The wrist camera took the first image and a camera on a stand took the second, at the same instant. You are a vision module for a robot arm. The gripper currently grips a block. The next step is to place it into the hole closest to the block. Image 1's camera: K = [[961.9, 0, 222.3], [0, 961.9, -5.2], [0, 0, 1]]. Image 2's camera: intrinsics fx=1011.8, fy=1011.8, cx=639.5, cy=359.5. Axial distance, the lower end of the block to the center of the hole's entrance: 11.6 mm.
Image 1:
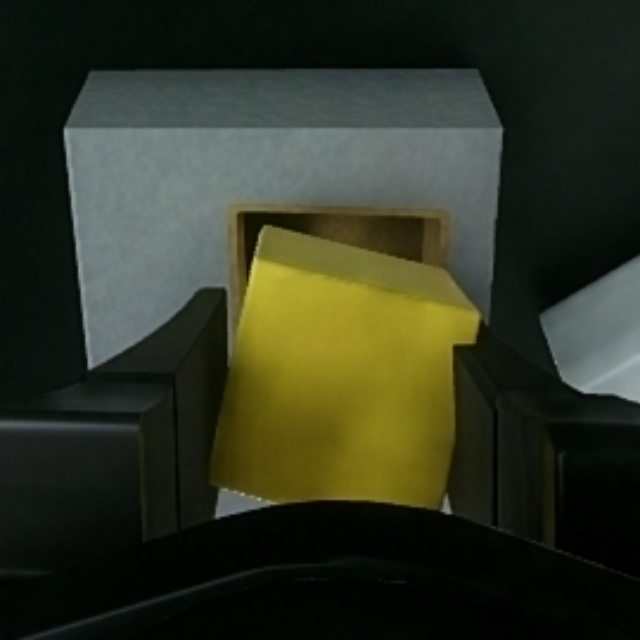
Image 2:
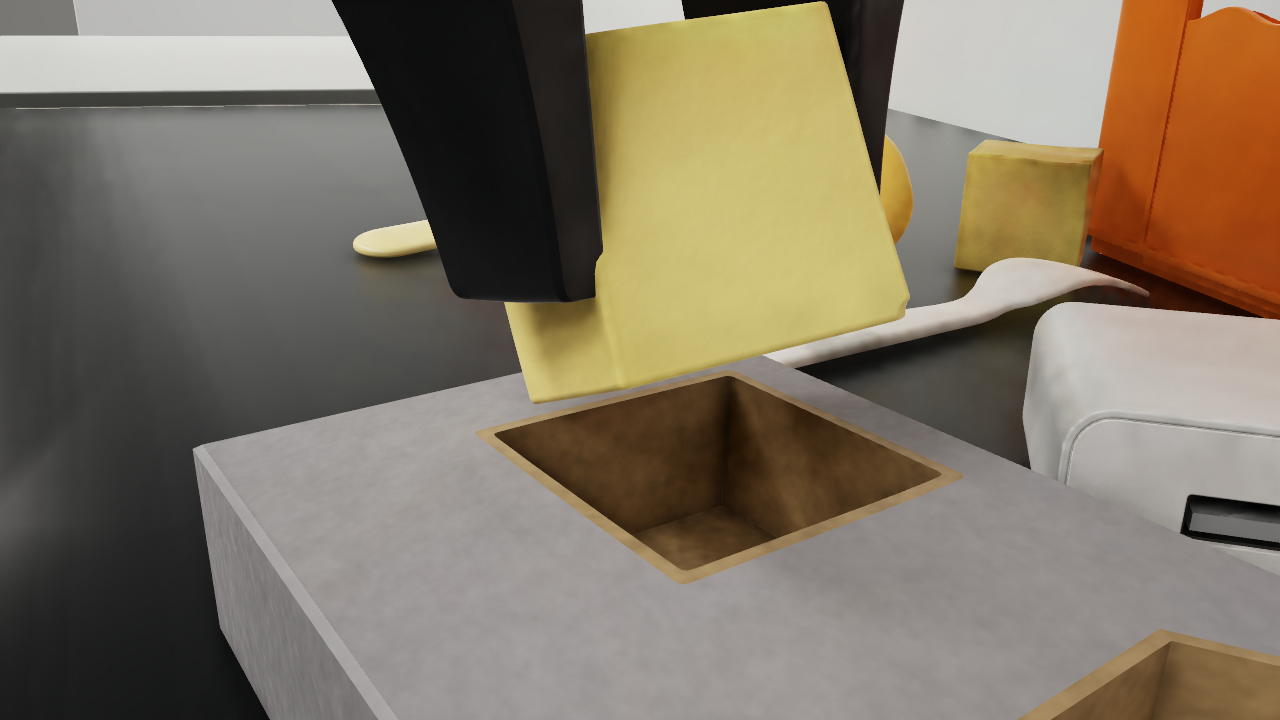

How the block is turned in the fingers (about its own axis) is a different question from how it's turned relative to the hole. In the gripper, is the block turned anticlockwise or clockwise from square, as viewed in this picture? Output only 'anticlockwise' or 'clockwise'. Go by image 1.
clockwise
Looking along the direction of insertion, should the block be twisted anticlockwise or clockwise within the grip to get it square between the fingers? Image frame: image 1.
anticlockwise
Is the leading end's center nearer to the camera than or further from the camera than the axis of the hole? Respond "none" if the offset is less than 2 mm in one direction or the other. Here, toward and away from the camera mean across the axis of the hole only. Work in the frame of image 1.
none
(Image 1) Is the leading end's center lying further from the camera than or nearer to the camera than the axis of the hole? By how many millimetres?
0.2 mm nearer
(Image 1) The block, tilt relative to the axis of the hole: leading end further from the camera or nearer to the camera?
Further
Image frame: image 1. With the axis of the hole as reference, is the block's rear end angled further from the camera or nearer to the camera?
Nearer
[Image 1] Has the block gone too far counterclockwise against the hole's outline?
No
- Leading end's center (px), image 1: x=335, y=340
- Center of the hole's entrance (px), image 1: x=337, y=299
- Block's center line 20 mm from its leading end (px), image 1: x=339, y=374
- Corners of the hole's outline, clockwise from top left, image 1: x=235, y=211, x=442, y=213, x=433, y=383, x=241, y=379
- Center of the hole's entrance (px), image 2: x=710, y=453
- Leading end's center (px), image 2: x=707, y=364
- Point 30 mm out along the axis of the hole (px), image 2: x=720, y=206
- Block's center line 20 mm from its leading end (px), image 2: x=666, y=197
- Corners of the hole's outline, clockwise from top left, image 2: x=491, y=433, x=726, y=372, x=945, y=474, x=685, y=576
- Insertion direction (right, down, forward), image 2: [-0.01, 0.94, 0.35]
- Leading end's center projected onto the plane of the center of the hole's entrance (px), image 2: x=703, y=454
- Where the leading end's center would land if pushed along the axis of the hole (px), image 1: x=332, y=299
